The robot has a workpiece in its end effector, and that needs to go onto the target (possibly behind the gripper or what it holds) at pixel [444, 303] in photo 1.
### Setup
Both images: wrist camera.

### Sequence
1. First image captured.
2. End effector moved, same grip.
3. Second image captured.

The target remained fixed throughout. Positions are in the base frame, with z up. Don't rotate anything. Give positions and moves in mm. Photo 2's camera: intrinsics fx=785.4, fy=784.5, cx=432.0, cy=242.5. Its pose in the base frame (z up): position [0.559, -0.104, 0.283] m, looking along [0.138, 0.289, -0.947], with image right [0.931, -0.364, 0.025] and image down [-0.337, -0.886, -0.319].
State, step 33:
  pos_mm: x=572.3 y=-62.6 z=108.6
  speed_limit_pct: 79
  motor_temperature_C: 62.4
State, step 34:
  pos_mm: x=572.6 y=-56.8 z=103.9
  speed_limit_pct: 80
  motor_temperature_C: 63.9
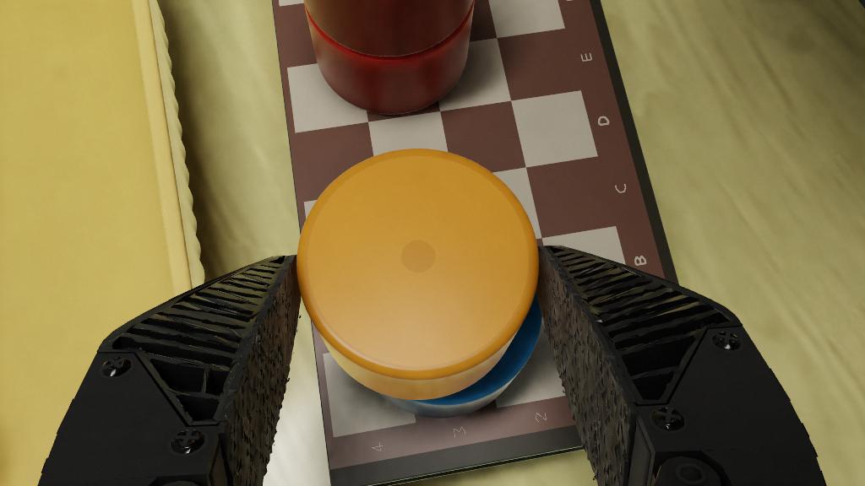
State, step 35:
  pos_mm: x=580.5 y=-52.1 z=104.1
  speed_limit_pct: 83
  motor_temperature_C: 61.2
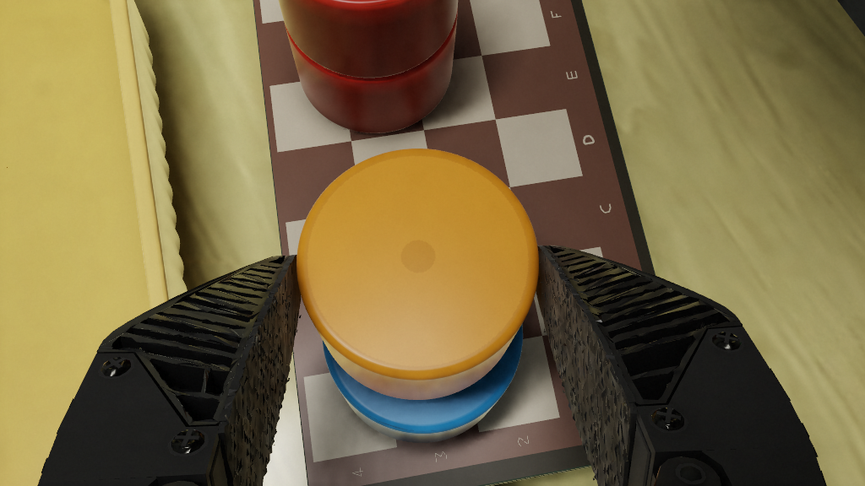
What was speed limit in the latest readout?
83%
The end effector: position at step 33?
x=572.3 y=-62.6 z=108.6
